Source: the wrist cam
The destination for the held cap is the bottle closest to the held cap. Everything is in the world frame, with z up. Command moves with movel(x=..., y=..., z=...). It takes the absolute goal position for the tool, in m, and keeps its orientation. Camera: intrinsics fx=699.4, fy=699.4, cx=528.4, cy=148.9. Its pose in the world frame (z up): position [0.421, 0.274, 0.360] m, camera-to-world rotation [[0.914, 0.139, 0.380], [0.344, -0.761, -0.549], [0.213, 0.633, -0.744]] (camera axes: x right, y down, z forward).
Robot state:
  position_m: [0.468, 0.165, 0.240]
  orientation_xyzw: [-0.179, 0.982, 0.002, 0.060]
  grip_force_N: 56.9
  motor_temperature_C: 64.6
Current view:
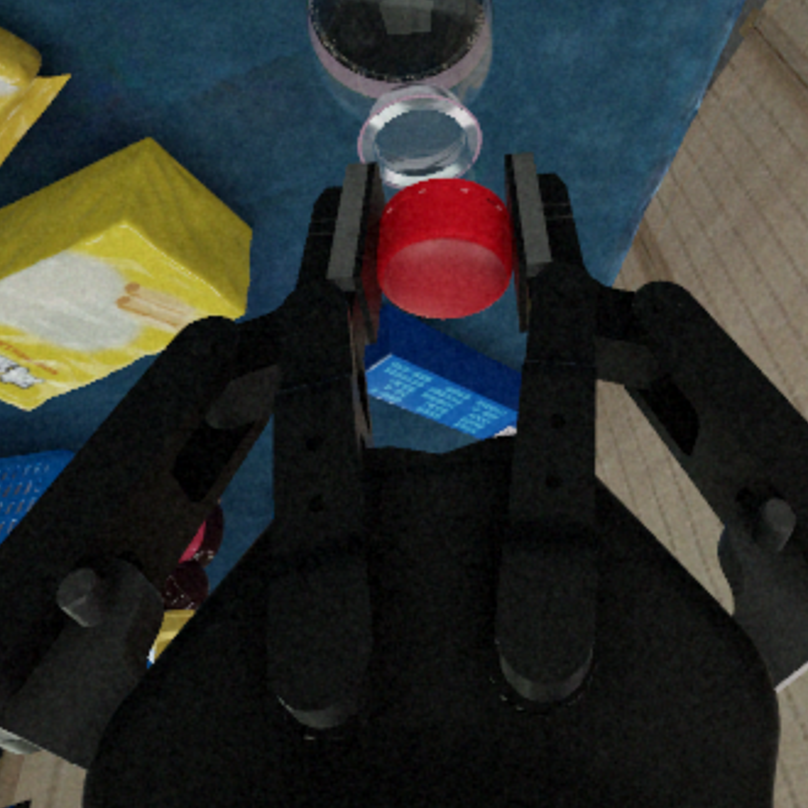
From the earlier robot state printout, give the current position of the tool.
[0.468, 0.165, 0.240]
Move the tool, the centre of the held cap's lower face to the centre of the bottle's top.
movel(x=0.465, y=0.164, z=0.226)
